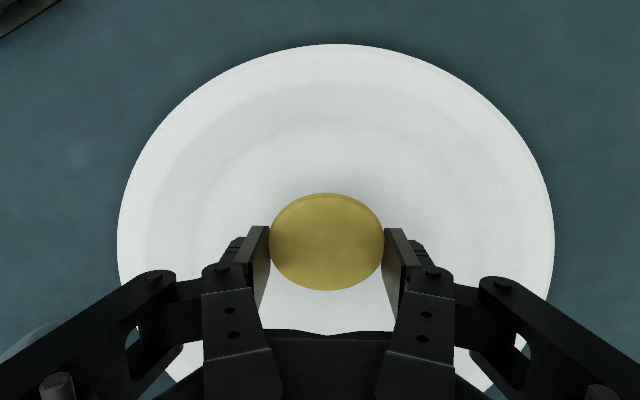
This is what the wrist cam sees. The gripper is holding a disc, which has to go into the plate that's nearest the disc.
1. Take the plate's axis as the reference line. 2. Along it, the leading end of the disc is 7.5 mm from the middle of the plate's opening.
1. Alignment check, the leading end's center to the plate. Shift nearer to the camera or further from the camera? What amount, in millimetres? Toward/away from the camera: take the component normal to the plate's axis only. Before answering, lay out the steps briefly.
Leading end at (326, 240), plate at (334, 279)
Gap along the axis ≈ 7.5 mm
Pushed straight in, it lands at (326, 234)
Its miss has a component of 45.4 px nearer to the camera
Scale that way ≈ 2.0 px/mm
Offset = 45.4 / 2.0 = 22.7 mm
So: 22.7 mm further

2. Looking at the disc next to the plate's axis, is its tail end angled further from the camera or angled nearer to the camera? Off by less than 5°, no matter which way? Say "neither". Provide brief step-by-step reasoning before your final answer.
Leading end at (326, 240)
10 mm back along its center line: (326, 255)
If it were straight, that would be at (326, 250)
The difference has a component of 5.8 px further from the camera
At about 2.27 px/mm, that's 5.8 / 2.27 = 2.6 mm
Its tail end leans asin(2.6 / 10) = 15° that way, so its leading end points nearer to the camera
So: Further

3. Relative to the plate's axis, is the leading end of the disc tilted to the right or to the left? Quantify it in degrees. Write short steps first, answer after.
Leading end at (326, 240)
10 mm back along its center line: (326, 255)
If it were straight, that would be at (326, 250)
The difference has a component of 0.6 px to the left
At about 2.47 px/mm, that's 0.6 / 2.47 = 0.2 mm
Its tail end leans asin(0.2 / 10) = 1° that way, so its leading end points to the right
So: 1° right

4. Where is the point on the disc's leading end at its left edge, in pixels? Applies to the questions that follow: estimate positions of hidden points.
(269, 242)

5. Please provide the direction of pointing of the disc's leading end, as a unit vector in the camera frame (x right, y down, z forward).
[0.02, -0.52, 0.85]

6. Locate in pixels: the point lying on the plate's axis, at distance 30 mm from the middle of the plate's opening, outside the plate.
(337, 317)

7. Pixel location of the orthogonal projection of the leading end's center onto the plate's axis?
(335, 287)
